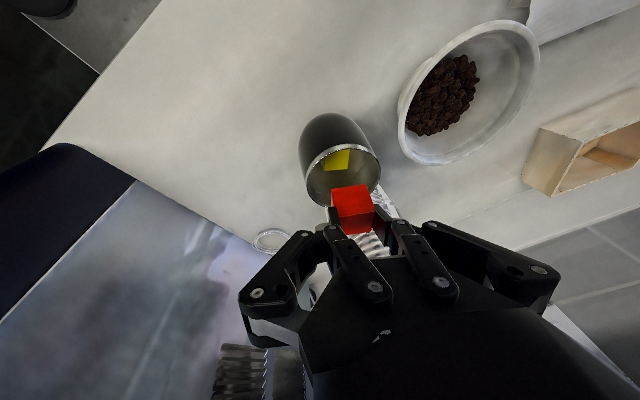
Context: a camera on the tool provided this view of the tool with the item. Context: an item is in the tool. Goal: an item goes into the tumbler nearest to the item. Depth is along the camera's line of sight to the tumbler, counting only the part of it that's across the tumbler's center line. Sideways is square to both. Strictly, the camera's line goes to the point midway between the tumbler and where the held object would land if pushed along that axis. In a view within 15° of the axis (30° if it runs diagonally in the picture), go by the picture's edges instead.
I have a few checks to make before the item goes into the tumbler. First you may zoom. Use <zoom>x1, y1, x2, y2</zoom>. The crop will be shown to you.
<zoom>300, 120, 430, 250</zoom>
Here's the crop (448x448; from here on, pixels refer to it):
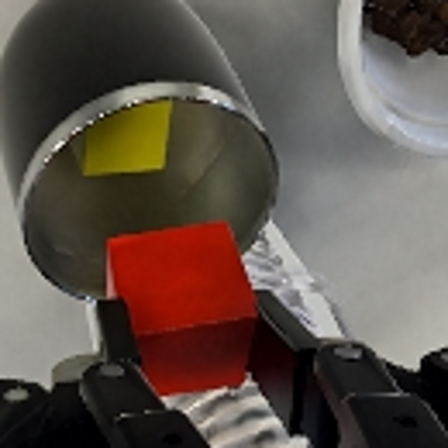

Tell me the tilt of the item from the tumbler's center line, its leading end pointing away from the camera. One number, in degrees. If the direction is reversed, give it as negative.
-5
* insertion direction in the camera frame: [-0.14, -0.67, 0.73]

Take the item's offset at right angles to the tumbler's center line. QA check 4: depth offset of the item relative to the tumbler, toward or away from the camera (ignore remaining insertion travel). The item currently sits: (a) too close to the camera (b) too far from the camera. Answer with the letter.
b

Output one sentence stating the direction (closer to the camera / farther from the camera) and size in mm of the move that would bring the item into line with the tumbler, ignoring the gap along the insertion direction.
Move it 8.8 mm closer to the camera.
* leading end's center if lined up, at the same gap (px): (161, 238)
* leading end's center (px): (163, 261)
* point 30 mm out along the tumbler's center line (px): (178, 281)
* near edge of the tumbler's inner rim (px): (112, 112)
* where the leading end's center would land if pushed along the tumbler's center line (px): (153, 237)

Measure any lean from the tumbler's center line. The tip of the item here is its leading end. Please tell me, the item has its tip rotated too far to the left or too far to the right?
Too far to the right.
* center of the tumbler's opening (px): (151, 214)
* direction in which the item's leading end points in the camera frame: [-0.07, -0.76, 0.64]
